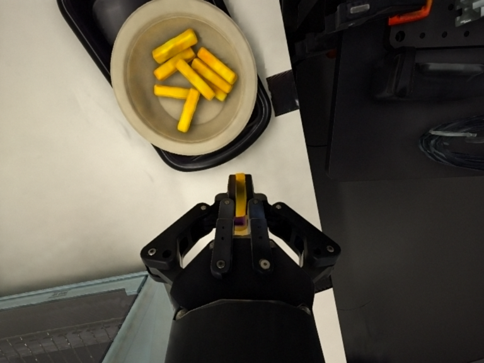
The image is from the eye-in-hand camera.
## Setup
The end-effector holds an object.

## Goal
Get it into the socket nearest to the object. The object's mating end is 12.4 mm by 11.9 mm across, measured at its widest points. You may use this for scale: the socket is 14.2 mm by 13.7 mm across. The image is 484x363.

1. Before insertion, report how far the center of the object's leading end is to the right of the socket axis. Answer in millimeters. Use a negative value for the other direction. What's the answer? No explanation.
+0.8
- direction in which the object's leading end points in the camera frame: [-0.03, 0.79, 0.61]
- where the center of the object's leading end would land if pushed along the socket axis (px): (238, 224)

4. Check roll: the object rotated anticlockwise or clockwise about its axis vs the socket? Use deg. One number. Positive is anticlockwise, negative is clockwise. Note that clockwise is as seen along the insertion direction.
+7

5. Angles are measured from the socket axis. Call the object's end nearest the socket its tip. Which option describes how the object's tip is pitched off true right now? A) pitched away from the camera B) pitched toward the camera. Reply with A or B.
B

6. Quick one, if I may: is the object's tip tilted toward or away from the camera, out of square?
Toward
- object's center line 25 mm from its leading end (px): (239, 197)

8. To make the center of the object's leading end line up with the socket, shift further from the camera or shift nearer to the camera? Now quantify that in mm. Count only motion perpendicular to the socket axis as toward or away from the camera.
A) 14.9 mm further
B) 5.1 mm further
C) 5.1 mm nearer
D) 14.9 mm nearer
B

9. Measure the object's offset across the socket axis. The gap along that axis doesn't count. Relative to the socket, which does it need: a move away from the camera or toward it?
away
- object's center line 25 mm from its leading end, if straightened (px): (239, 202)

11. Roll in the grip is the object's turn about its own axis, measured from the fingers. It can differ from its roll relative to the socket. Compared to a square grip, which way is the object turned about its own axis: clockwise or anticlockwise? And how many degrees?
9° anticlockwise
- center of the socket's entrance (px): (238, 220)
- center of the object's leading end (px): (239, 213)
